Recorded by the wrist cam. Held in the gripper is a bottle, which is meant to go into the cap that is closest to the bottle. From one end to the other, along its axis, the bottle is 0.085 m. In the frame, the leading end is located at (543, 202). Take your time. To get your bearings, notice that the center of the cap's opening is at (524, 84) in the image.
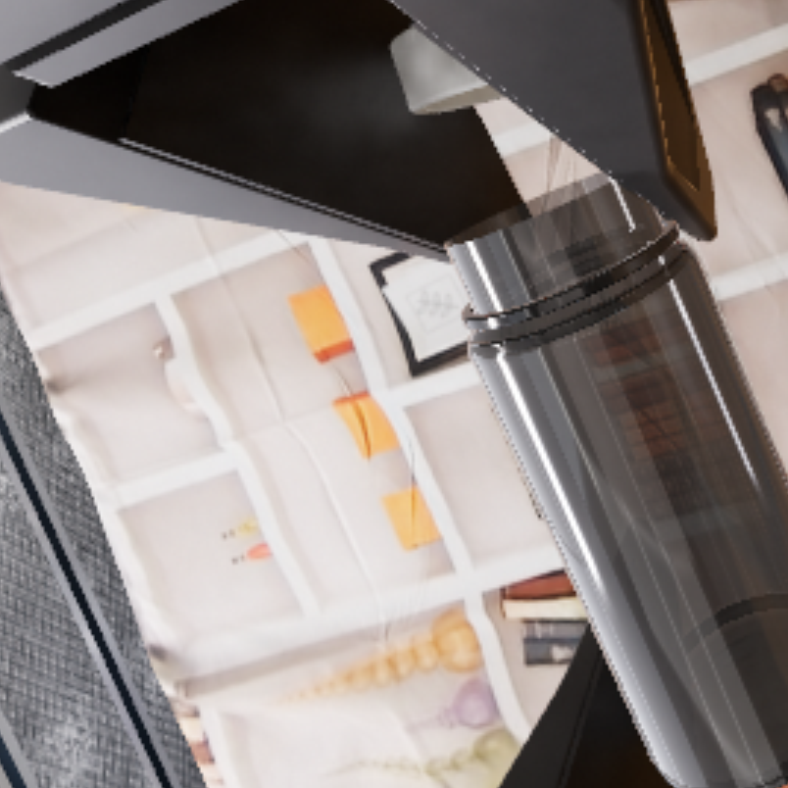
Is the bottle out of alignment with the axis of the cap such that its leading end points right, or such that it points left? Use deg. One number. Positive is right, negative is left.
-6
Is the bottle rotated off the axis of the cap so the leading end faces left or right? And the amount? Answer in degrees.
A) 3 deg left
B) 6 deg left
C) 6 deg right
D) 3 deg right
B
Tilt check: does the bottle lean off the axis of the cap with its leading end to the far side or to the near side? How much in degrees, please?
near side, 1 deg
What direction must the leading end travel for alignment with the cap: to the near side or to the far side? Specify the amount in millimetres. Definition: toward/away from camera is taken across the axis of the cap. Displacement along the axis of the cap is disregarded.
Unclear from this view: probably between 5.0 mm to the far side and 28.0 mm to the far side. I'd look again from closer, or from another side.
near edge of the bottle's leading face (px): (545, 212)
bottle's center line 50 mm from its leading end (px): (670, 498)
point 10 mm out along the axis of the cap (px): (542, 144)
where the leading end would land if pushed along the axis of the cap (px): (506, 82)
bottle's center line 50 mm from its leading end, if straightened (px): (639, 514)
